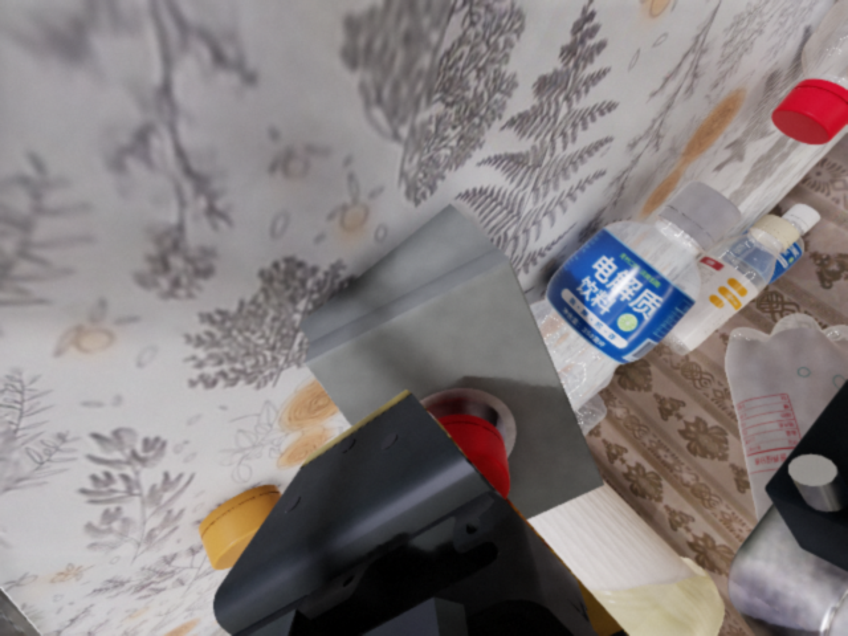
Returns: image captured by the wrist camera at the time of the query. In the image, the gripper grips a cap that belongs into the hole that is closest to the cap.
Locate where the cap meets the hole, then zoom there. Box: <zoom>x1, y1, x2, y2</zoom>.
<zoom>360, 360, 540, 540</zoom>
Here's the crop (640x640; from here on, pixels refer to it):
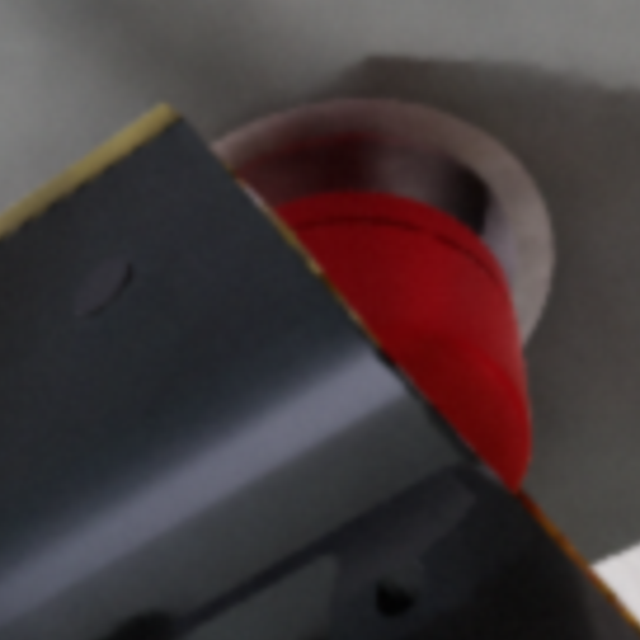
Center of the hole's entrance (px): x=339, y=285
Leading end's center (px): x=355, y=313
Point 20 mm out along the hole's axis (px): x=383, y=441
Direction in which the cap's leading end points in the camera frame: [0.05, -0.44, 0.90]
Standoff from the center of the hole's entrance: 3 mm
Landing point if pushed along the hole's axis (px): x=349, y=294

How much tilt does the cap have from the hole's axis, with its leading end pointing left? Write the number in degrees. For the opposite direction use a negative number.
-10

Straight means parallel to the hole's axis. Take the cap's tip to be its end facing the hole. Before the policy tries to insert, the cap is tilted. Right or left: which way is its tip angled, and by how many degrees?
Right, 10 degrees

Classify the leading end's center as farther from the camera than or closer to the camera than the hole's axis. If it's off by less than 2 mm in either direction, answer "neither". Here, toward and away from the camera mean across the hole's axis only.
neither
